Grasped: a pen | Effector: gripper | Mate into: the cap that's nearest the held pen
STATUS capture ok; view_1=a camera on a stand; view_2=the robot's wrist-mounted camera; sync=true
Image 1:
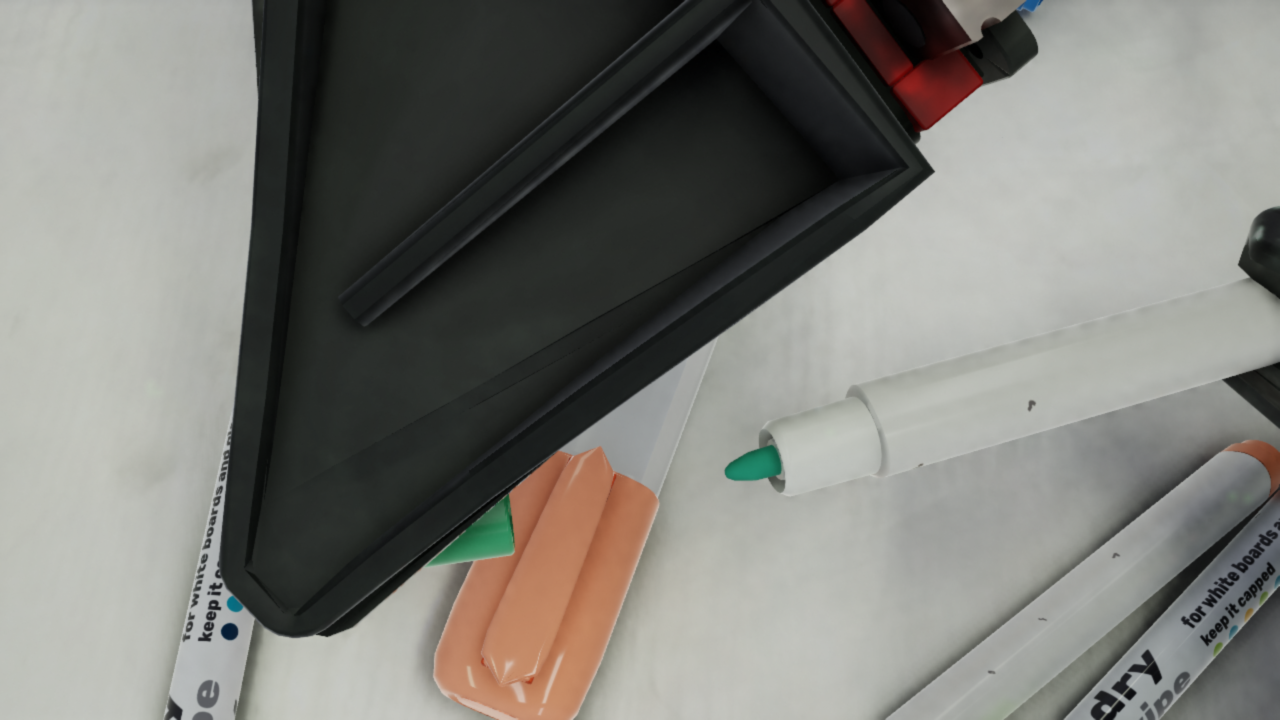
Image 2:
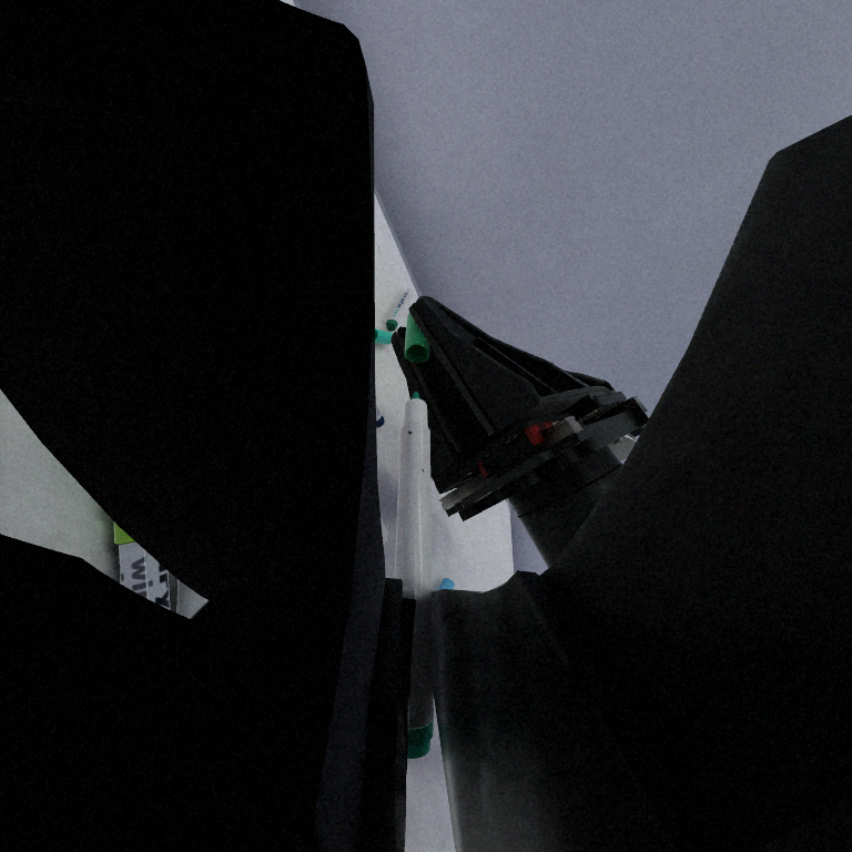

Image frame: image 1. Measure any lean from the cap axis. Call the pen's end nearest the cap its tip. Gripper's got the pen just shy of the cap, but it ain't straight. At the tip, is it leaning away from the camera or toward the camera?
Toward

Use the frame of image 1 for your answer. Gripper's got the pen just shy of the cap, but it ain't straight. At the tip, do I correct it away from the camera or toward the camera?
Away

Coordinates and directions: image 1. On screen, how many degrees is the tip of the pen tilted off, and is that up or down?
7°, down
